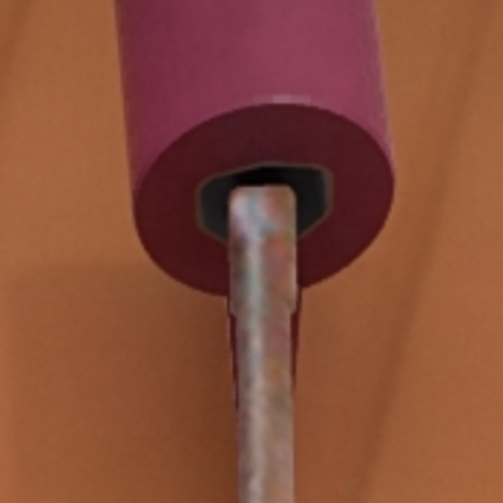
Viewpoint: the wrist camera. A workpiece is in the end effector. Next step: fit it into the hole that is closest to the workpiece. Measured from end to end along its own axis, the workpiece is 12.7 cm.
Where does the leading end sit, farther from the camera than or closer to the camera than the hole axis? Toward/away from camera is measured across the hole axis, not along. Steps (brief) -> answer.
Leading end at (261, 194), hole at (264, 209)
Gap along the axis ≈ 1.4 mm
Pushed straight in, it lands at (260, 178)
Its miss has a component of 31.9 px closer to the camera
Scale that way ≈ 9.26 px/mm
Offset = 31.9 / 9.26 = 3.4 mm
Final answer: closer
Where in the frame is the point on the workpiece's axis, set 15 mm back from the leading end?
(264, 369)
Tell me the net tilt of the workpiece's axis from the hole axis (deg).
4
